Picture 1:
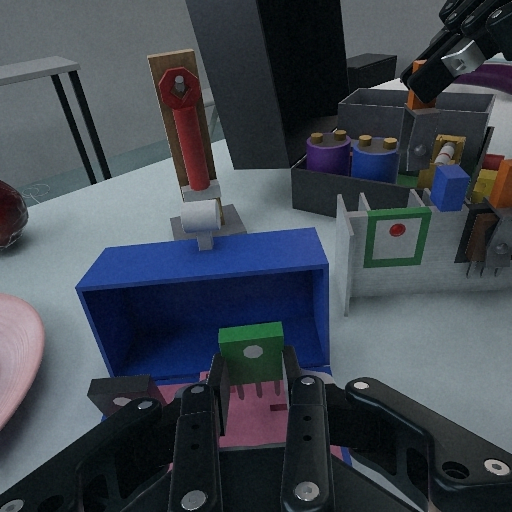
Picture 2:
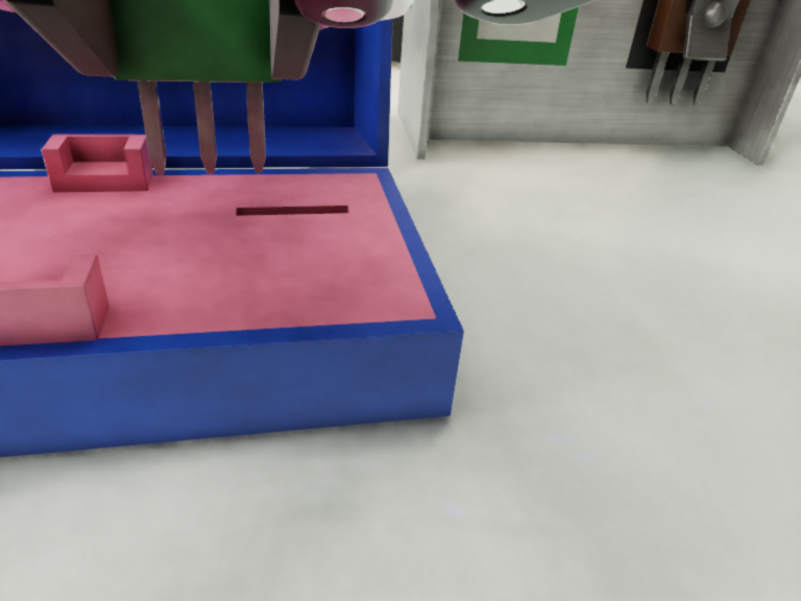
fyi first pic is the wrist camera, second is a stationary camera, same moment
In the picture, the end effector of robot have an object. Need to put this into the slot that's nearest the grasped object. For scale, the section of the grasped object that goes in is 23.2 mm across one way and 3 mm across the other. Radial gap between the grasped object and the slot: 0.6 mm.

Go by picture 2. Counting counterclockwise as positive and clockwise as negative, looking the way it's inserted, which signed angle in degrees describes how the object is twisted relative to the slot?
3°
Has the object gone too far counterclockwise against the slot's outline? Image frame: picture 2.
Yes
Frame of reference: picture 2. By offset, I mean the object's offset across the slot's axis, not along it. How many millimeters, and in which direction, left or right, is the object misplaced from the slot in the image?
17.1 mm, left
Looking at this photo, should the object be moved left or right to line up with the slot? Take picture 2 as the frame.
It should be moved right.
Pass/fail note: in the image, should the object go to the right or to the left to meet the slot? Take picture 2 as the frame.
To the right
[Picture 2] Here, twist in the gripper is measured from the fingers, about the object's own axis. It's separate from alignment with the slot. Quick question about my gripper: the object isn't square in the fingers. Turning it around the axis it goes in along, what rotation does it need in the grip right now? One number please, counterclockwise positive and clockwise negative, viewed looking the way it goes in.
-2°
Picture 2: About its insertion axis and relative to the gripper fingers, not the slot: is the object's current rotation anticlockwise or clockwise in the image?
anticlockwise
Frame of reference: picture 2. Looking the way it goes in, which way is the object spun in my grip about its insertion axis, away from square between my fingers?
Counterclockwise
